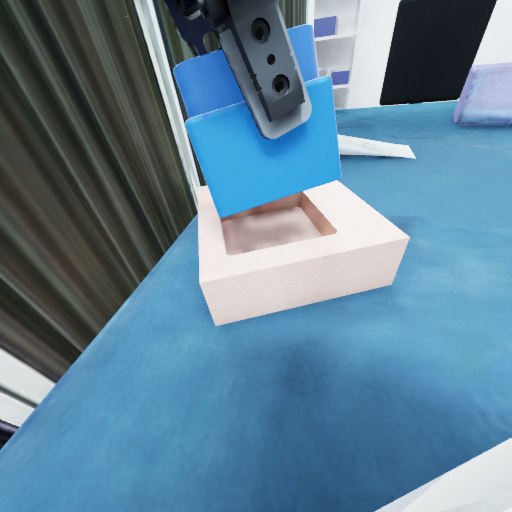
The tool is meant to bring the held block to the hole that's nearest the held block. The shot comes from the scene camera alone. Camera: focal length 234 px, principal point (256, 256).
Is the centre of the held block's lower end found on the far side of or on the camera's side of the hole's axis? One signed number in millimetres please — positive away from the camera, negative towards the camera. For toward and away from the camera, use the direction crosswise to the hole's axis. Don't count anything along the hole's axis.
0.0

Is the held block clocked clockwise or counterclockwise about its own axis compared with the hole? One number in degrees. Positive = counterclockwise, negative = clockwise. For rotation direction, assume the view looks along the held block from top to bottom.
1

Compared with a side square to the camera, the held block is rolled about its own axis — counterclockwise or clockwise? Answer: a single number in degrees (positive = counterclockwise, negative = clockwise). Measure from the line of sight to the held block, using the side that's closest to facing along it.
10

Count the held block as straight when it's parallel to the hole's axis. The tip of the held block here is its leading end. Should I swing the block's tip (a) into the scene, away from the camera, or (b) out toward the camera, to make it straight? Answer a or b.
a

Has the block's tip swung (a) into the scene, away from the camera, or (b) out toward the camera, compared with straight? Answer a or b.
b

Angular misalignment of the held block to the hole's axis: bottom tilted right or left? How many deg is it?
Right, 10°

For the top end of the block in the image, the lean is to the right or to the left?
left

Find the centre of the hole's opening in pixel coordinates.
(269, 216)

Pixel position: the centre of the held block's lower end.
(267, 187)

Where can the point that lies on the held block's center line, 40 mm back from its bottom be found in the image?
(249, 113)

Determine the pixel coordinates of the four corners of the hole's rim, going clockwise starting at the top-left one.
(217, 203), (299, 188), (339, 233), (226, 256)

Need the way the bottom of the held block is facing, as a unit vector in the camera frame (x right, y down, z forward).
[0.27, 0.85, 0.46]

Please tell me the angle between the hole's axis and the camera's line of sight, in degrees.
60°

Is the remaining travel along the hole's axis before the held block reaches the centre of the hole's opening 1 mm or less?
No

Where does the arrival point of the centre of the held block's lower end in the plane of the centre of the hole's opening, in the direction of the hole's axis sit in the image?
(270, 216)

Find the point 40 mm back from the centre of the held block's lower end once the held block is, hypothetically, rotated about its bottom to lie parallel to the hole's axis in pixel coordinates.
(262, 111)
